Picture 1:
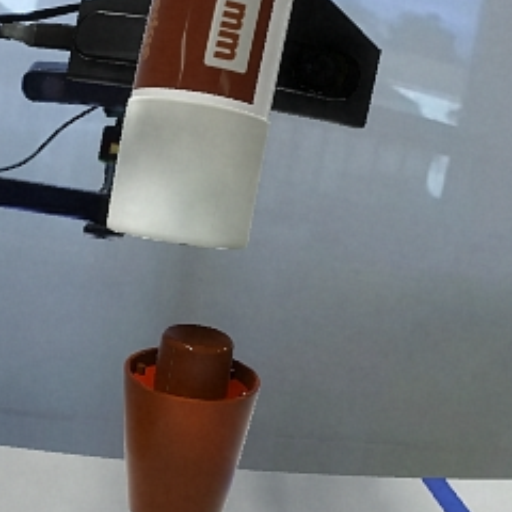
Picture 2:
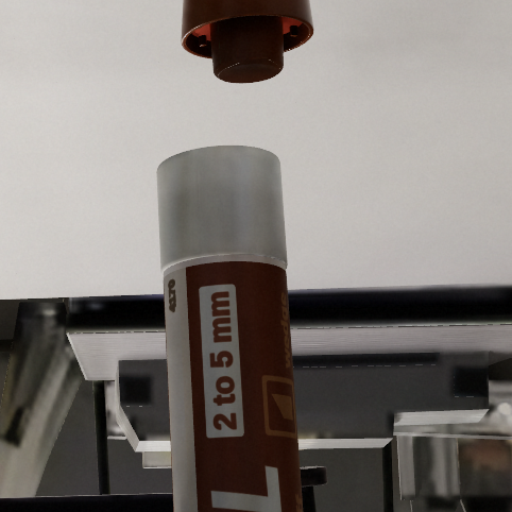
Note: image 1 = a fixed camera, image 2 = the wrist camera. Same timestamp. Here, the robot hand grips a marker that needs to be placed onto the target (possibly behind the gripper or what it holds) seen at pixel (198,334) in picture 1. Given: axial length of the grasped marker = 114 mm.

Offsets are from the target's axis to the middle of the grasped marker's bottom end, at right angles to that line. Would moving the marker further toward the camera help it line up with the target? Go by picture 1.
No
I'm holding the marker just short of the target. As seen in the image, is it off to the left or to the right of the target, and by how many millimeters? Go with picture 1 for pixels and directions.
To the left, 4.7 mm
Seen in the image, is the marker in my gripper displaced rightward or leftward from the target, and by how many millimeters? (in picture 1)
Leftward, 4.7 mm
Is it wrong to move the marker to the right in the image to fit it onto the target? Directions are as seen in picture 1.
No
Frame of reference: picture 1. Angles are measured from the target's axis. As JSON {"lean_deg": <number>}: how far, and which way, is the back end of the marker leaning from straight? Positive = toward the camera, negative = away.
{"lean_deg": -5}
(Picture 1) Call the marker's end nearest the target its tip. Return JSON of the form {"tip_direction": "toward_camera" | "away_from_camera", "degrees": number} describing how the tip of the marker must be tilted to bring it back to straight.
{"tip_direction": "away_from_camera", "degrees": 5}
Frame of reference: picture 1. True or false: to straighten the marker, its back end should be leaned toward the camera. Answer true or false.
true
